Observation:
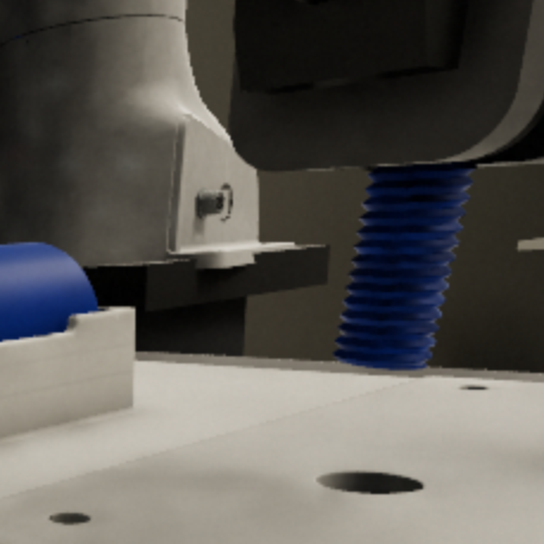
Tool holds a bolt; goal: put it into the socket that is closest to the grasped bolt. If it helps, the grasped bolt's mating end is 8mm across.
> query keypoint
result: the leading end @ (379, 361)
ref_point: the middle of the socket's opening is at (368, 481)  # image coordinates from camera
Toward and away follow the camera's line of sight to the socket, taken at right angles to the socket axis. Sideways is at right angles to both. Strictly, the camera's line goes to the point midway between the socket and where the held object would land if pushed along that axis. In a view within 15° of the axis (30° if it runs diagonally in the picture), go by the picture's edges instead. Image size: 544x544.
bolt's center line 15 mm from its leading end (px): (414, 199)
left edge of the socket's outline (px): (316, 478)
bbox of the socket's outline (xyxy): [316, 470, 422, 493]
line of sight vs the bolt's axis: 80°
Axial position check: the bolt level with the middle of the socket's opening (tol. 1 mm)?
no
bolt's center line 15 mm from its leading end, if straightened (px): (394, 200)
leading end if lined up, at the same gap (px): (379, 362)
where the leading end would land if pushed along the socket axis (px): (368, 481)
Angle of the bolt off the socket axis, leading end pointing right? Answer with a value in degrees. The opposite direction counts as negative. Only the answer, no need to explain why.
-6
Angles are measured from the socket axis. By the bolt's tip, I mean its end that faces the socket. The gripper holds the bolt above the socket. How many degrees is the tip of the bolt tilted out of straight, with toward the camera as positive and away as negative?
-3°
